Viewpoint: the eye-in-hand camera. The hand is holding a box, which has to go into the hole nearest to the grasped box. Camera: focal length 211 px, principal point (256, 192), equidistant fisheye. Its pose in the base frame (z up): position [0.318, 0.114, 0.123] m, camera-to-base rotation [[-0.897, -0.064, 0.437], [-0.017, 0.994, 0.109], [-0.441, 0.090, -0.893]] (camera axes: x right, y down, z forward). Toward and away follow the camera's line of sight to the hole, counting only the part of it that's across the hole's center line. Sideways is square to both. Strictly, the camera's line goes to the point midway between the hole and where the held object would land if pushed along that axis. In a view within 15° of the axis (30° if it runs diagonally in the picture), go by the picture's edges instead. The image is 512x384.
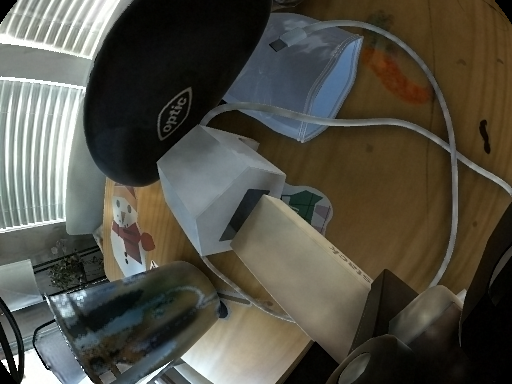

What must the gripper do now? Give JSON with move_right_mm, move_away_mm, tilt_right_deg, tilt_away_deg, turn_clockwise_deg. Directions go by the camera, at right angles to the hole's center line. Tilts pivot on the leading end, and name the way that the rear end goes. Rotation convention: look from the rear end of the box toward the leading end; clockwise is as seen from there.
{"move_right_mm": -1.5, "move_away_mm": -0.3, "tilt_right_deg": 1, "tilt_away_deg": 5, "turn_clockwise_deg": -7}
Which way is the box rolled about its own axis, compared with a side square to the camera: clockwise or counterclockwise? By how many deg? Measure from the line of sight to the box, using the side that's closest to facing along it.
counterclockwise, 22.0°
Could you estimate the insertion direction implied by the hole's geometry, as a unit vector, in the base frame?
[0.83, -0.51, -0.24]
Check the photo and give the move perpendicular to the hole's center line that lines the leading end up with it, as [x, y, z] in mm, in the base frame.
[0.8, 0.9, 1.0]
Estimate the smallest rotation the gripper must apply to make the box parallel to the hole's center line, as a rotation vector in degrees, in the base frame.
[-3, -4, -2]
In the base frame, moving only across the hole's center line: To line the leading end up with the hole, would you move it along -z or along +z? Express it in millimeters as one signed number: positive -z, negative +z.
-1.0
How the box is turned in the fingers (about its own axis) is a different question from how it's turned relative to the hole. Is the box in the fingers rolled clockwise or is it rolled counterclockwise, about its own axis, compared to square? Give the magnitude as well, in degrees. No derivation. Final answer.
clockwise, 8.1°
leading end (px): (254, 221)
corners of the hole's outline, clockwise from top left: (248, 188), (270, 190), (241, 237), (218, 241)
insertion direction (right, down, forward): [-0.63, -0.58, 0.52]
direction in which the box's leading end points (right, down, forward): [-0.60, -0.54, 0.59]
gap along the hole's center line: 4.9 mm
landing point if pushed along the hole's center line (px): (247, 214)
